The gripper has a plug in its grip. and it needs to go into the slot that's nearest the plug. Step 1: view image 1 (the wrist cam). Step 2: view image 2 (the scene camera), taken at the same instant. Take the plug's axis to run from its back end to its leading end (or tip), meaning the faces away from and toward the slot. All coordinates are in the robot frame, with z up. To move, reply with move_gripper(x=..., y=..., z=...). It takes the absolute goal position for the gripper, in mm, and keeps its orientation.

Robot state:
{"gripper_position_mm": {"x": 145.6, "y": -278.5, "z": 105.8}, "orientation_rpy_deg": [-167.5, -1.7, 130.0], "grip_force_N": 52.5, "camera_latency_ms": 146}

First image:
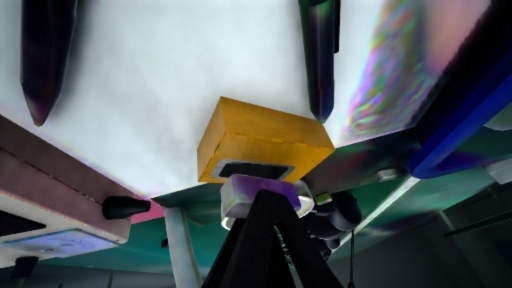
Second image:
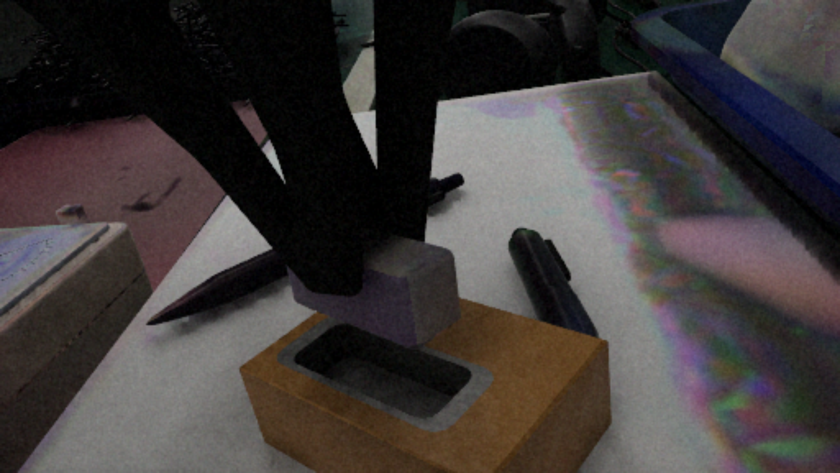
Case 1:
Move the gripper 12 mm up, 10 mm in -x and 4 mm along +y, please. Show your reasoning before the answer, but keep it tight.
Now at {"x": 145.6, "y": -278.5, "z": 105.8}
Move by {"x": -10.0, "y": 4.0, "z": 12.0}
x: 145.6 - 10.0 = 135.6
y: -278.5 + 4.0 = -274.5
z: 105.8 + 12.0 = 117.8
Answer: move_gripper(x=135.6, y=-274.5, z=117.8)
